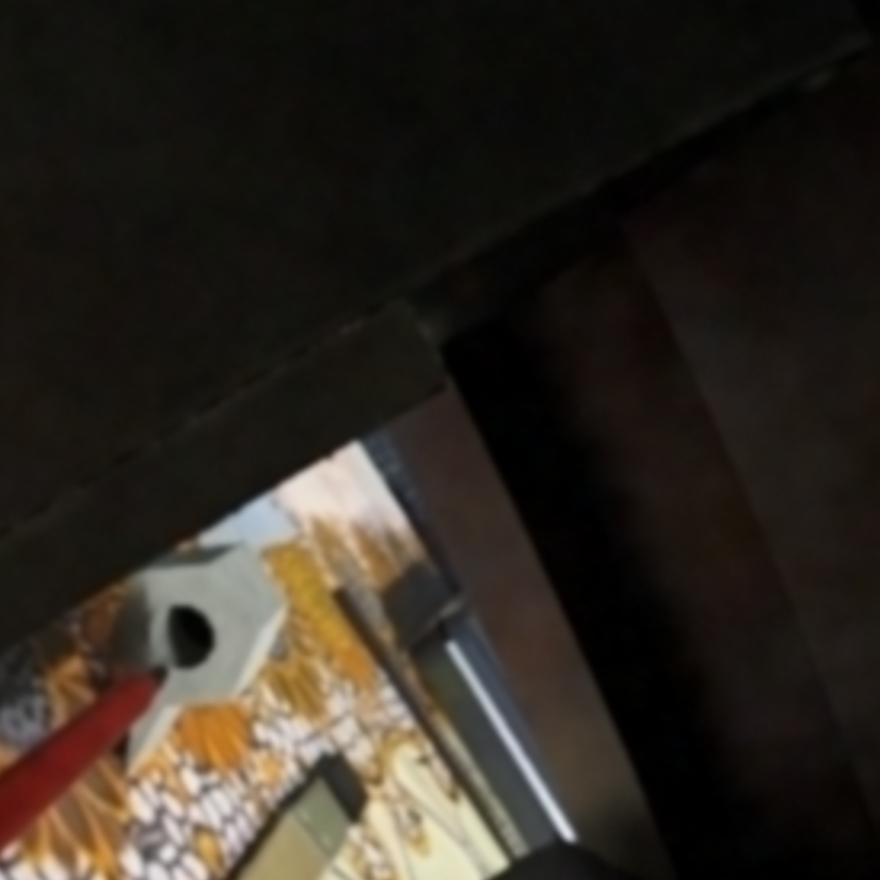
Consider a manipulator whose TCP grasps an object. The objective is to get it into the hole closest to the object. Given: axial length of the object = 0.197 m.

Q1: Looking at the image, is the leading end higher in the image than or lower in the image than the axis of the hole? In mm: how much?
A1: 6 mm lower

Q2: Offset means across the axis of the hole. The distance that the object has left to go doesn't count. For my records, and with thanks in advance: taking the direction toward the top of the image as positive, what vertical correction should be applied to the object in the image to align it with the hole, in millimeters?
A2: +6 mm

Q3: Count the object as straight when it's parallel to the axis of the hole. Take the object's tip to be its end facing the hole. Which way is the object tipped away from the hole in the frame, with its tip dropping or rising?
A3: dropping

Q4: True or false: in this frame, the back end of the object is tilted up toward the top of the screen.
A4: True

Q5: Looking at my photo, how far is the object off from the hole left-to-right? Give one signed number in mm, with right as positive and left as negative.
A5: -3 mm

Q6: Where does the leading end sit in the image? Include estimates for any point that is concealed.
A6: (165, 670)

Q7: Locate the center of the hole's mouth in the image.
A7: (182, 637)

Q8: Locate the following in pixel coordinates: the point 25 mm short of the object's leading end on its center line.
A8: (123, 702)

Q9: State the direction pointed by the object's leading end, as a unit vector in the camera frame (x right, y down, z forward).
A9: [0.17, -0.13, 0.98]

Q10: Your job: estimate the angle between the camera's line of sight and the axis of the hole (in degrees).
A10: 20

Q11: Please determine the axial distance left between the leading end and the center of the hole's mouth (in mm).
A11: 2

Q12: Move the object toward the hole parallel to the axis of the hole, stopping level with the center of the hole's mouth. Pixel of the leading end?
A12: (168, 668)

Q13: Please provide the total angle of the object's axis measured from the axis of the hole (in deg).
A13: 3
